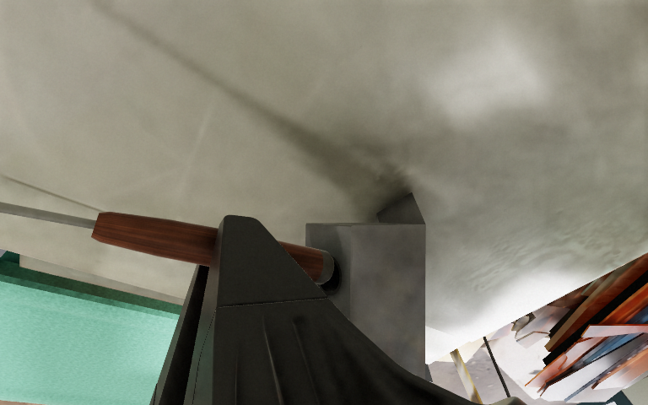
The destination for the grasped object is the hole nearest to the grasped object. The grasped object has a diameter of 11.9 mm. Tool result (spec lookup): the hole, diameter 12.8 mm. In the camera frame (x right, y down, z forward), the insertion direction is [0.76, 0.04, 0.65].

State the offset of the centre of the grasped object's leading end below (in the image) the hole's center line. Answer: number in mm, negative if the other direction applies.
-2.5

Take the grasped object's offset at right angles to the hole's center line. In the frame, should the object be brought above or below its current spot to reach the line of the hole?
Below

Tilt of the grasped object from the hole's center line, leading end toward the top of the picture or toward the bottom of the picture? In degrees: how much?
14 deg down

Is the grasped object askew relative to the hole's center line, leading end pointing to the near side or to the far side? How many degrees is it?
1 deg to the near side

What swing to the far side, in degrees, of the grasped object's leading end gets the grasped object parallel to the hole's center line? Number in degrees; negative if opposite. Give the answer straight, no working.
1

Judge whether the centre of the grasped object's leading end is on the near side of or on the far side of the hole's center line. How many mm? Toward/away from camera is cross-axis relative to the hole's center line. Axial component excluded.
4.5 mm to the near side

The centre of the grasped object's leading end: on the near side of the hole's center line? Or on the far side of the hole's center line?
near side

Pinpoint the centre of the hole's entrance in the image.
(327, 274)

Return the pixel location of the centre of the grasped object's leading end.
(326, 268)

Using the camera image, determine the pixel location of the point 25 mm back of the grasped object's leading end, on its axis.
(264, 256)

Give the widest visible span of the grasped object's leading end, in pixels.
32

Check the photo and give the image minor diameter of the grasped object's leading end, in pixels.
19

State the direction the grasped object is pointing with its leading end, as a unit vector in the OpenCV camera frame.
[0.78, 0.26, 0.56]

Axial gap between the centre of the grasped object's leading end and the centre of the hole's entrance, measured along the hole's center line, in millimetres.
4.2 mm

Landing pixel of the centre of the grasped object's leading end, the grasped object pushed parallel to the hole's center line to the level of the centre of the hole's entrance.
(334, 267)
